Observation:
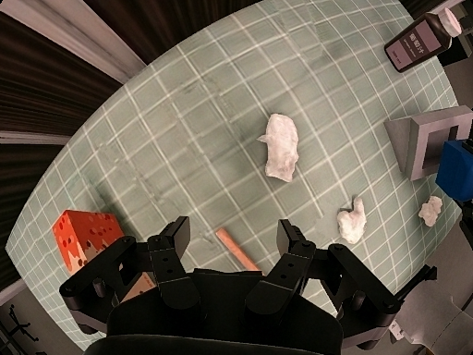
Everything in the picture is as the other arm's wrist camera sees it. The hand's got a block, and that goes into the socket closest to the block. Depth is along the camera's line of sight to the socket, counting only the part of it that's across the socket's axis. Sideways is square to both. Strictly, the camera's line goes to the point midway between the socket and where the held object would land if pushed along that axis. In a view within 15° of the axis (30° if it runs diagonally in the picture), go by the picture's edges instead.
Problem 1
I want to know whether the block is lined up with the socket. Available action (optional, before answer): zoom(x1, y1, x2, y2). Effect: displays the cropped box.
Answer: zoom(373, 110, 473, 210)
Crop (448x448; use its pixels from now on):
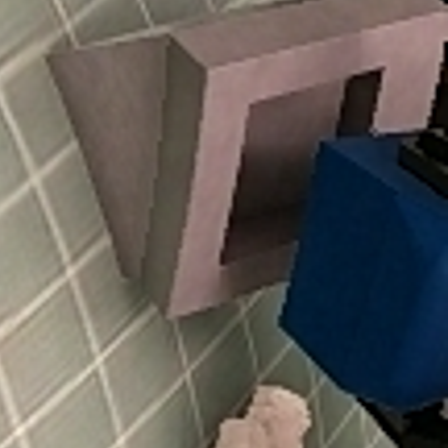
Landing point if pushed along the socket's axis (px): (309, 168)
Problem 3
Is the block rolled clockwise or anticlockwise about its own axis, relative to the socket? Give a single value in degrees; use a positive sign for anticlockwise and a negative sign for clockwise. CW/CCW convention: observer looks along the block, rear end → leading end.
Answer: -9.6
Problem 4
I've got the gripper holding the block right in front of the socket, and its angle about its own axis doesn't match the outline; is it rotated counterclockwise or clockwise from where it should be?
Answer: It's rotated 9.6° clockwise from where it should be.
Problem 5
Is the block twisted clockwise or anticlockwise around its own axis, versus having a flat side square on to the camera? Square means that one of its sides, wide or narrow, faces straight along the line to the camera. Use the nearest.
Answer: Anticlockwise
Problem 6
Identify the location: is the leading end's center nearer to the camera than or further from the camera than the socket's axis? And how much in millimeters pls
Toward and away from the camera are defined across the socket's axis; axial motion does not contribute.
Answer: Can't tell exactly from this view: somewhere between 5 mm nearer and 7 mm further. I'd look again from closer, or from another side.
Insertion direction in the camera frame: [0.11, -0.68, 0.72]
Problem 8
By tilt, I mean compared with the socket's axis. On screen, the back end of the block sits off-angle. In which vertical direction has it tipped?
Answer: Up
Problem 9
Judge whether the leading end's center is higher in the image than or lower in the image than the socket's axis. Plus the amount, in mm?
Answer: 2 mm higher
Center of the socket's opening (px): (304, 169)
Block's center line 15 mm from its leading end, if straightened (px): (382, 258)
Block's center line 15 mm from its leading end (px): (386, 250)
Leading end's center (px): (358, 227)
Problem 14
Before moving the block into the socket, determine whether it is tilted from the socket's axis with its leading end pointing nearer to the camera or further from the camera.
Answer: Further
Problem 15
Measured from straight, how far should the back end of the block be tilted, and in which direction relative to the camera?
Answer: 5.4°, away from the camera
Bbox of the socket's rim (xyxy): [217, 66, 384, 266]
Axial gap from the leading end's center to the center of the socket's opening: 31 mm
